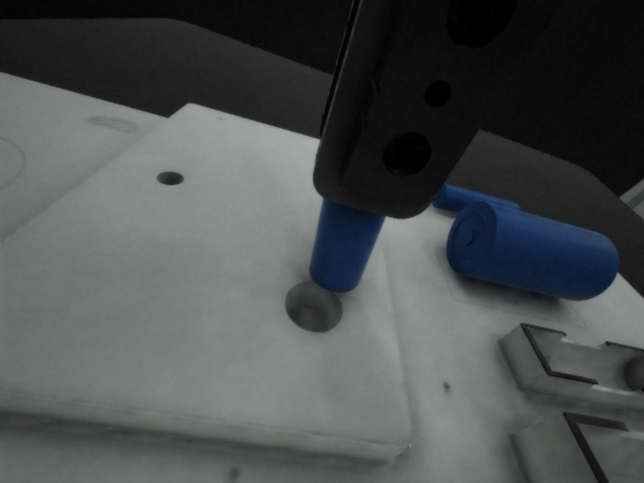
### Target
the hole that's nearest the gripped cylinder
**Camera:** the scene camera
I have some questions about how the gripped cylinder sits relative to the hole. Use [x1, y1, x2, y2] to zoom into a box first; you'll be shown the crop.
[260, 180, 430, 350]
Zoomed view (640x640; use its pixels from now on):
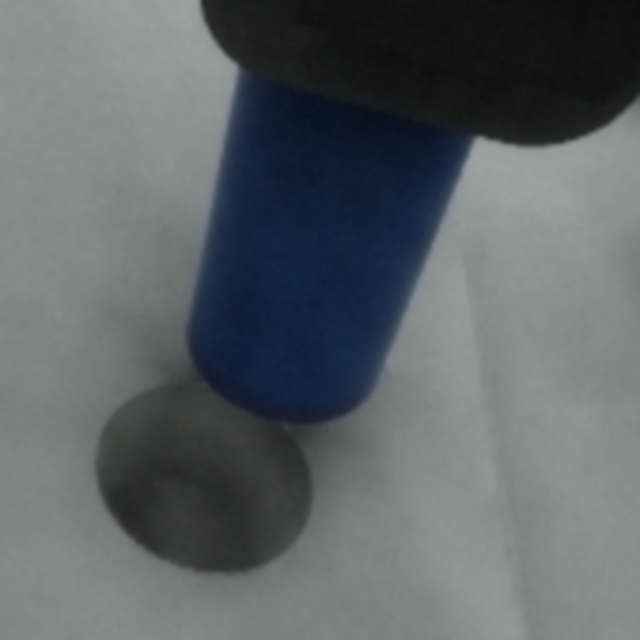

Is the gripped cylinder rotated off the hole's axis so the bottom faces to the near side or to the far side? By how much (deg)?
Far side, 2°

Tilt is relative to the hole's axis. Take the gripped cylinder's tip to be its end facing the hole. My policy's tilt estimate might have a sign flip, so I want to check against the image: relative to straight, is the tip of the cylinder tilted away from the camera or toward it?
The tip is tilted away from the camera.

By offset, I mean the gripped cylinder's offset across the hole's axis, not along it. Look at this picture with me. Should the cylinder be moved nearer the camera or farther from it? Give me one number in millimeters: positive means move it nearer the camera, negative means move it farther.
+10.8 mm

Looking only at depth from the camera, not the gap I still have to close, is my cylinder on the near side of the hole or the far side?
It's on the far side.

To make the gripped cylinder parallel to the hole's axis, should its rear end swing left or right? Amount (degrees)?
Right, 5°

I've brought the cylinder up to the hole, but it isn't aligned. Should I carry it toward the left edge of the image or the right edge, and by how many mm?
The left edge, 1.7 mm

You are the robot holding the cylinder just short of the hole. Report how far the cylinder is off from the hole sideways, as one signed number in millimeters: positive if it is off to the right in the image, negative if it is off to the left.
+1.7 mm

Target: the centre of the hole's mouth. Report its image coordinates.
(206,470)

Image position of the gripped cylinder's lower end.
(283,347)

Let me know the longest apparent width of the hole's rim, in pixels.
220 px

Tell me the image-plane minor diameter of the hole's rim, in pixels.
179 px

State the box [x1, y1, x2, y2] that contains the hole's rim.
[96, 383, 312, 570]

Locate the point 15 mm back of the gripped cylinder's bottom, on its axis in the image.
(323,209)

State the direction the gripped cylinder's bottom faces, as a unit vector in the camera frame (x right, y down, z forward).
[-0.16, 0.73, 0.66]

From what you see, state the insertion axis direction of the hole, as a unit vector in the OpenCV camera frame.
[-0.26, 0.72, 0.64]

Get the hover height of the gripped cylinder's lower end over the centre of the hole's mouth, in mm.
4.6 mm

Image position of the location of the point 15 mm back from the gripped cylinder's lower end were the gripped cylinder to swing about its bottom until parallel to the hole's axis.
(343,212)

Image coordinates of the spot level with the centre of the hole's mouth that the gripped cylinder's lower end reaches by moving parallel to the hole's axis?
(267,383)
